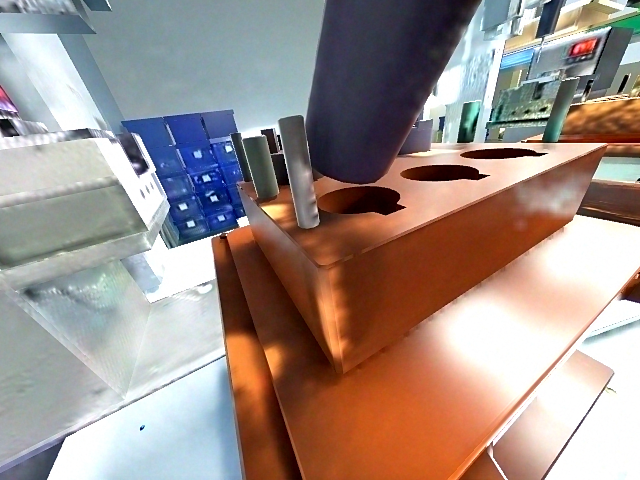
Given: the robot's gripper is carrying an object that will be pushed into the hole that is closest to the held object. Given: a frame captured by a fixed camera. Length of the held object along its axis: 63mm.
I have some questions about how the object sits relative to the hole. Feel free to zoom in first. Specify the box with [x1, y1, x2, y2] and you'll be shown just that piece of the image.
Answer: [200, 0, 490, 290]
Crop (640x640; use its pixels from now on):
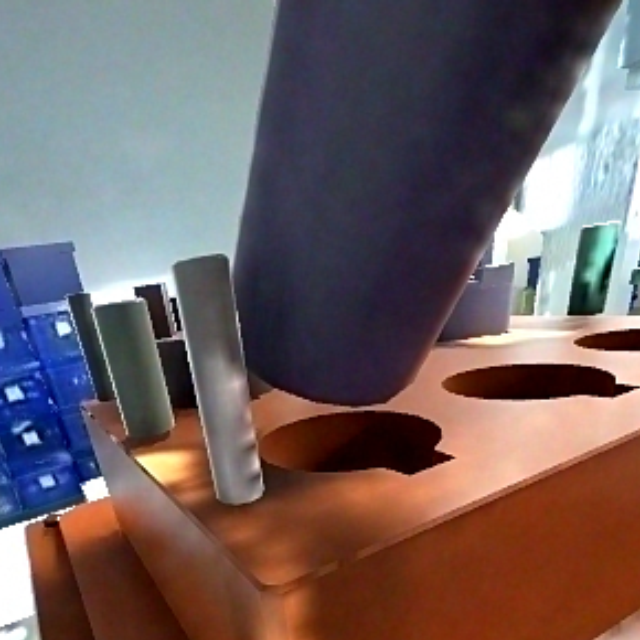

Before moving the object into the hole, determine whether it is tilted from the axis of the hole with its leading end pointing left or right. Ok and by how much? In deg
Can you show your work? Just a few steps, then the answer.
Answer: Leading end at (316, 351)
30 mm back along its center line: (409, 84)
If it were straight, that would be at (295, 88)
The difference has a component of 110.2 px right
At about 9.36 px/mm, that's 110.2 / 9.36 = 11.8 mm
Its upper end leans asin(11.8 / 30) = 23° that way, so its leading end points left
Answer: Left, 23°

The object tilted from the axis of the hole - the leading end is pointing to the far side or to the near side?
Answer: Far side

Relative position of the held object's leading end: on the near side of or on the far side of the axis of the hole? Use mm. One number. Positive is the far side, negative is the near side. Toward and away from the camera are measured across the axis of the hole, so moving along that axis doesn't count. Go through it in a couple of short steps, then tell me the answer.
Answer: Leading end at (316, 351), hole at (354, 439)
Gap along the axis ≈ 13.2 mm
Pushed straight in, it lands at (323, 436)
Its miss has a component of 6.0 px to the far side
Scale that way ≈ 2.0 px/mm
Offset = 6.0 / 2.0 = 3.0 mm
Answer: 3.0
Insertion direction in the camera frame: [0.14, 0.87, 0.48]
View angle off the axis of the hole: 71°
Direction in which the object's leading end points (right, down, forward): [-0.23, 0.62, 0.75]
